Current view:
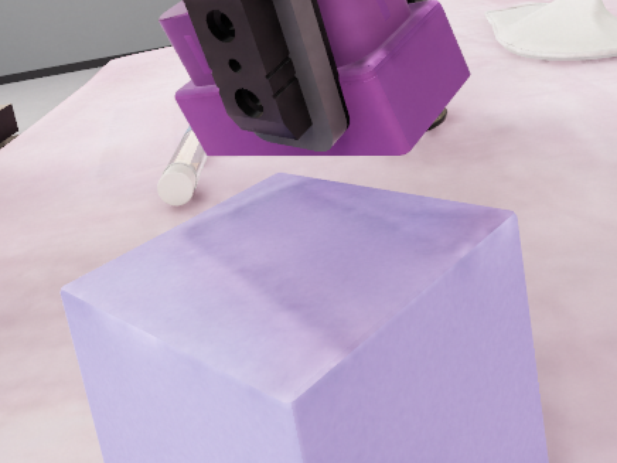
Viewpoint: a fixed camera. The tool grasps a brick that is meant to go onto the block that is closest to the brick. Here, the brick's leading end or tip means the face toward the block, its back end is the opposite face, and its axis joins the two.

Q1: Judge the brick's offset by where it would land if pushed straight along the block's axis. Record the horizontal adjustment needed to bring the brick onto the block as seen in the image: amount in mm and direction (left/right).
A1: 15 mm left
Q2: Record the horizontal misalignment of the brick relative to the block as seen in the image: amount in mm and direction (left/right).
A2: 15 mm right
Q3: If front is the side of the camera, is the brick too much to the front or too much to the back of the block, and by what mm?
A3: Too much to the back, 21 mm.
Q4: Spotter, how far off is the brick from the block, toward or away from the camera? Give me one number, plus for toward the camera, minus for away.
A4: -21 mm
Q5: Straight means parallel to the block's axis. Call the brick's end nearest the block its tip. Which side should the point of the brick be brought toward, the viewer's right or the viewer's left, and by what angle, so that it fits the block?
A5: The viewer's left, 16°
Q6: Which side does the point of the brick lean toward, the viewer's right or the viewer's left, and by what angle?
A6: The viewer's right, 16°
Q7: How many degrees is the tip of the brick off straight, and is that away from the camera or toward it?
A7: 7°, away from the camera
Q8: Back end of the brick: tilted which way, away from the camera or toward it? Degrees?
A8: Toward the camera, 7°
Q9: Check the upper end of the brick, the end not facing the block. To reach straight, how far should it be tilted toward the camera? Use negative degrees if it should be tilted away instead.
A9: -7°
